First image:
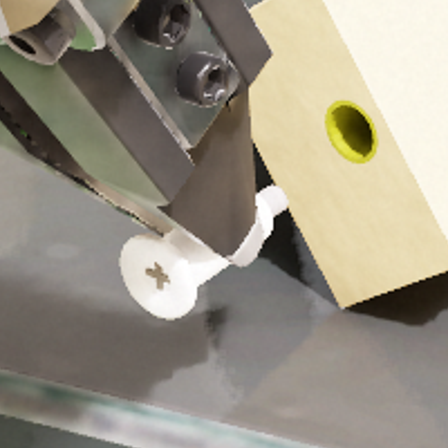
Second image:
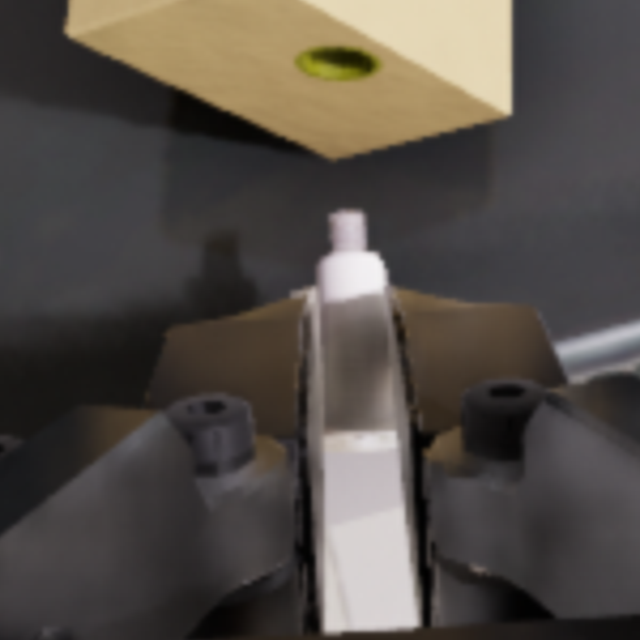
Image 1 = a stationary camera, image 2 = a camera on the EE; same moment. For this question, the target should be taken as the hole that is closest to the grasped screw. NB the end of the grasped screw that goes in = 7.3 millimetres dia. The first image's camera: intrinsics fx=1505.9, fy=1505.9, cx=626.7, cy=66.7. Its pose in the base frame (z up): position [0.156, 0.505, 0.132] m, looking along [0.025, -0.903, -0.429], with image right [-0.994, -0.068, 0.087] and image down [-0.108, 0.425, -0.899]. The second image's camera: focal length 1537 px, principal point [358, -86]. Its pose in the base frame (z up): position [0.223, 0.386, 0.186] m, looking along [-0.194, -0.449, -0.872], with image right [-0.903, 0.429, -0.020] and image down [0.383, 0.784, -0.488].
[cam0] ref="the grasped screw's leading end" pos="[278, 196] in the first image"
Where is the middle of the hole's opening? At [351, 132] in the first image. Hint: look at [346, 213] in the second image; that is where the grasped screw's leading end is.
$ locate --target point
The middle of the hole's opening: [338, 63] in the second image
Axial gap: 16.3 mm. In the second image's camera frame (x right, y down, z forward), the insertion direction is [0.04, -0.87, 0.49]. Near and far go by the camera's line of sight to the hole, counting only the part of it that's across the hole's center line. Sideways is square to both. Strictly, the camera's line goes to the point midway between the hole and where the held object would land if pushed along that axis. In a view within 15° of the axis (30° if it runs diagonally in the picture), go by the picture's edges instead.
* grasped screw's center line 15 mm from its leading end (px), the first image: [201, 247]
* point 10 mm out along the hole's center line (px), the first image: [301, 158]
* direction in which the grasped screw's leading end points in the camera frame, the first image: [0.44, -0.35, 0.83]
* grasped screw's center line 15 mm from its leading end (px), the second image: [354, 356]
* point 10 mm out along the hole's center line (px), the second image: [334, 149]
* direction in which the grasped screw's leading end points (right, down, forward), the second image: [-0.06, -0.87, 0.49]
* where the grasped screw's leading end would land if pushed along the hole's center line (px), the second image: [352, 73]
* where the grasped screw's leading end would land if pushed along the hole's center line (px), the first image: [359, 151]
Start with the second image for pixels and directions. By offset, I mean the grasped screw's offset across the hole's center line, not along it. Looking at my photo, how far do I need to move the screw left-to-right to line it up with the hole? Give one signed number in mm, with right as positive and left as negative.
-1.6 mm
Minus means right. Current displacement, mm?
-1.6 mm
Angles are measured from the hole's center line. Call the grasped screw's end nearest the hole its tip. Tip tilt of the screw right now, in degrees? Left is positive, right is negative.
+5°
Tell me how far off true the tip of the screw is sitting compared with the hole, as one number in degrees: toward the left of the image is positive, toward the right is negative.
5°
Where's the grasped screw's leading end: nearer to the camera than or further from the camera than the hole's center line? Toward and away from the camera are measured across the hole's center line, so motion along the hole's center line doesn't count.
further
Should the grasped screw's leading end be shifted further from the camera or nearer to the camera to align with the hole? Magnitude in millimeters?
2.4 mm nearer
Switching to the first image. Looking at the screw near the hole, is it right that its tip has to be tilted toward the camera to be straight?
Yes
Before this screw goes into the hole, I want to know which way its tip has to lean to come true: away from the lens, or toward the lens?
Toward the lens
